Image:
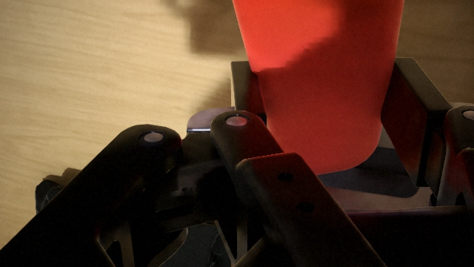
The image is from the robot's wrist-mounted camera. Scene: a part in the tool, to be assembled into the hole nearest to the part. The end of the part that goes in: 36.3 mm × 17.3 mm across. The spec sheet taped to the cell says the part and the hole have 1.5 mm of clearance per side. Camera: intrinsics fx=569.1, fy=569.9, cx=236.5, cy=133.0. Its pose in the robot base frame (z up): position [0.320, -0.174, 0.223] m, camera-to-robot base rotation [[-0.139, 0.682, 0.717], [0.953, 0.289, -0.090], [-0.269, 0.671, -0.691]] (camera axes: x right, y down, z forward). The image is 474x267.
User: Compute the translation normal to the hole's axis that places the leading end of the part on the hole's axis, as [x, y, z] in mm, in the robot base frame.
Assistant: [-3.0, 14.0, 1.3]
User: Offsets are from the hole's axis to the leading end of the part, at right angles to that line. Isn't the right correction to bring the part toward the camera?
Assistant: Yes
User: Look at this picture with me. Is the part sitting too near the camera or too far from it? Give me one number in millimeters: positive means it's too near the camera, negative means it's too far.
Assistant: -3 mm
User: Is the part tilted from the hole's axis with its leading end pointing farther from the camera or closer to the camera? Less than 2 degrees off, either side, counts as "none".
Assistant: Farther
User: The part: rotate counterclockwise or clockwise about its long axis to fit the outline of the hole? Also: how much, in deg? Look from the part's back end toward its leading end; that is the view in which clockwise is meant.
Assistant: 20.6 degrees clockwise
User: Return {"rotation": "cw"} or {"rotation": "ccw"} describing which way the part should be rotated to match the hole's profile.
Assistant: {"rotation": "cw"}
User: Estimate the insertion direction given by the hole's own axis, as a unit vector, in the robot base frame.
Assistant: [0.95, 0.22, -0.21]
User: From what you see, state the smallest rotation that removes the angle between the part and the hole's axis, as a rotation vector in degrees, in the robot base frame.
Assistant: [1, -3, -1]
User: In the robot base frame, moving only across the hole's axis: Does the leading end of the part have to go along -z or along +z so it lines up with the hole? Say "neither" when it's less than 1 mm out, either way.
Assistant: +z
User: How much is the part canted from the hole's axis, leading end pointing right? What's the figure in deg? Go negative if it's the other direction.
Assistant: 1.1
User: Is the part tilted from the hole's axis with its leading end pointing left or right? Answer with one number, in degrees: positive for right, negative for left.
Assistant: 1.1
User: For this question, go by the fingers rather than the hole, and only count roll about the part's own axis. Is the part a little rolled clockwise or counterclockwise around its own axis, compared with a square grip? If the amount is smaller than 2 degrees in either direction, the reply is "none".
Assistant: Counterclockwise
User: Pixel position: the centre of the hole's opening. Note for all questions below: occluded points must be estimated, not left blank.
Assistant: (365, 167)
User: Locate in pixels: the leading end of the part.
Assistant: (326, 157)
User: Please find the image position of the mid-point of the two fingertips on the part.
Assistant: (319, 89)
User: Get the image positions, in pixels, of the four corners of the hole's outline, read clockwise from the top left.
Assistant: (316, 138), (422, 152), (418, 200), (307, 183)
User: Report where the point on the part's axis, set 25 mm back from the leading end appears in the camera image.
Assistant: (324, 121)
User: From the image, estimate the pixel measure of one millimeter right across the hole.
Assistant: 2.8
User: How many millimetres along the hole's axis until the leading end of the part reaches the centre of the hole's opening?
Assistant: 1 mm
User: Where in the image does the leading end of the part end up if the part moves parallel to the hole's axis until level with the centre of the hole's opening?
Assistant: (326, 159)
